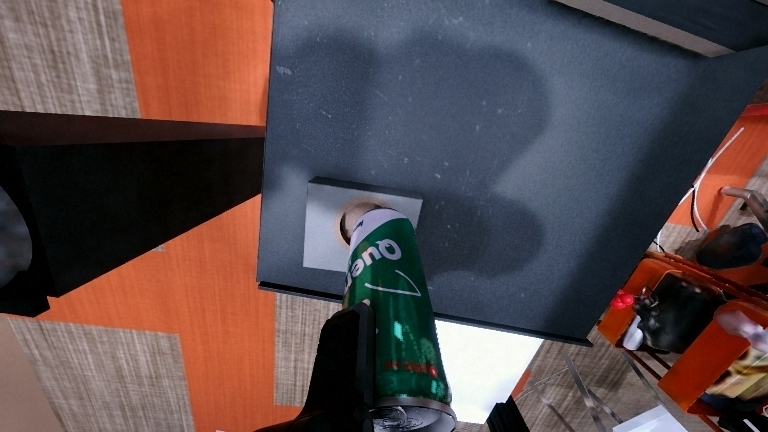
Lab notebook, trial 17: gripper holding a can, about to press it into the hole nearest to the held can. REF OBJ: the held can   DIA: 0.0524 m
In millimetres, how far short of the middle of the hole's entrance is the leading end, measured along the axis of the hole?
Unclear at this size: about 20 to 45 mm. A closer look would help.

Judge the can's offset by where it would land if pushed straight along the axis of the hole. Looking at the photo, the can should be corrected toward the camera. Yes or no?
No

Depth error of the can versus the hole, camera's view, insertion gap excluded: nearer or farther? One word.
nearer

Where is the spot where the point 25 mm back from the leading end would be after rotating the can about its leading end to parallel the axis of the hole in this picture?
(383, 242)

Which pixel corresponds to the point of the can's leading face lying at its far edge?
(381, 249)

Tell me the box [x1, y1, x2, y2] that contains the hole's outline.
[339, 202, 393, 251]

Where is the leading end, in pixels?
(382, 229)

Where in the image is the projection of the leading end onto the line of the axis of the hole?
(364, 245)

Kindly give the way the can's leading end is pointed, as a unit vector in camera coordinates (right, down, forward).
[-0.03, -0.55, 0.83]

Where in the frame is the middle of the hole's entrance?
(366, 227)

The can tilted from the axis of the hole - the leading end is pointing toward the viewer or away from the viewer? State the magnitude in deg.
14 degrees toward

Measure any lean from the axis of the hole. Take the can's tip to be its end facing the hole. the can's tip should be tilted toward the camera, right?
no

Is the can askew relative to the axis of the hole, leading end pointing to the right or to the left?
Left

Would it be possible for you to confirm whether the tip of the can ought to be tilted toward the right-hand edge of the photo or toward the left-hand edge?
It ought to be tilted toward the right-hand edge.

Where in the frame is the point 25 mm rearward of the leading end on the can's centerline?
(383, 248)

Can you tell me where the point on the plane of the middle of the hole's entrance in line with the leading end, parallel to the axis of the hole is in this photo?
(382, 214)

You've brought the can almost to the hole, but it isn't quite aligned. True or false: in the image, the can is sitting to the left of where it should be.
False

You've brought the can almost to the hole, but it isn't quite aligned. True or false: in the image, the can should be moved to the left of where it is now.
True

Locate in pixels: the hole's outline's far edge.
(365, 251)
